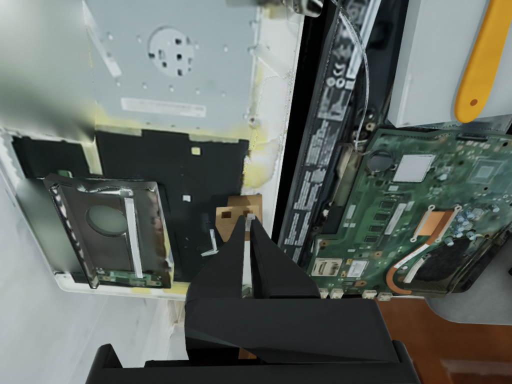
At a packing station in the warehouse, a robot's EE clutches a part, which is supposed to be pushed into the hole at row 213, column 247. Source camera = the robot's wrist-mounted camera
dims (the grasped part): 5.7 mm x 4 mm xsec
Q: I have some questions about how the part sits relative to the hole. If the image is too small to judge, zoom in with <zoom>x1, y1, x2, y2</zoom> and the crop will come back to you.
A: <zoom>200, 200, 300, 300</zoom>
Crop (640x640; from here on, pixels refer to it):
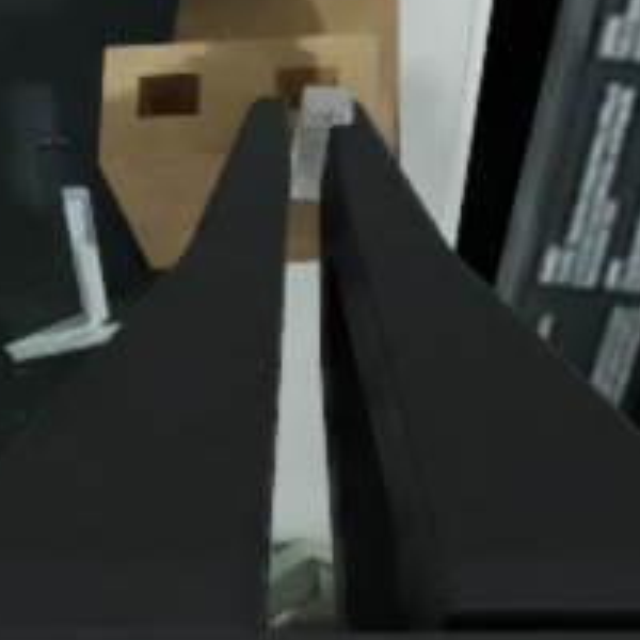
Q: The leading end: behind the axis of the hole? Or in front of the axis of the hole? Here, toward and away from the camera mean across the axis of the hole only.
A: In front
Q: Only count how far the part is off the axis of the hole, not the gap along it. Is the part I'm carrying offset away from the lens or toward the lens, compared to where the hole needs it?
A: It's offset toward the lens.
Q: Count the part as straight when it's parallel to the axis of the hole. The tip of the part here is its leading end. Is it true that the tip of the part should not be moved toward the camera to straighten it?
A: No
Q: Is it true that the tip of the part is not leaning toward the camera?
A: Yes
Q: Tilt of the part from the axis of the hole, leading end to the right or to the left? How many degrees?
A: Left, 8°
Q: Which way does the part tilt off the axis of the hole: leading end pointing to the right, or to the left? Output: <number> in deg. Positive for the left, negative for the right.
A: 8
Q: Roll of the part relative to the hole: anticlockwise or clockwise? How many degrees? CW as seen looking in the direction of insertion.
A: Clockwise, 1°
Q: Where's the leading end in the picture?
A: (317, 181)
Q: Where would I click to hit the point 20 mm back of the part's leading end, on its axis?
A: (329, 111)
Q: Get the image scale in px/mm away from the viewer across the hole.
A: 8.3
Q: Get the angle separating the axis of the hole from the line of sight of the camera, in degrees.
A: 27°
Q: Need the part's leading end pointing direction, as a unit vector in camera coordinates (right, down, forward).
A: [-0.07, 0.43, 0.90]
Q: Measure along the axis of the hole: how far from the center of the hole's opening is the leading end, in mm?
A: 5.6 mm
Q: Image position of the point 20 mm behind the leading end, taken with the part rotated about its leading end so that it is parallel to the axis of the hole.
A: (294, 95)
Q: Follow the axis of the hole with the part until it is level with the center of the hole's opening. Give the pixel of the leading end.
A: (323, 202)
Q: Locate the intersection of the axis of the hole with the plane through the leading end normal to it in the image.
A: (300, 64)
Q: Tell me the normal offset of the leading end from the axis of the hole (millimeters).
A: 13.4 mm
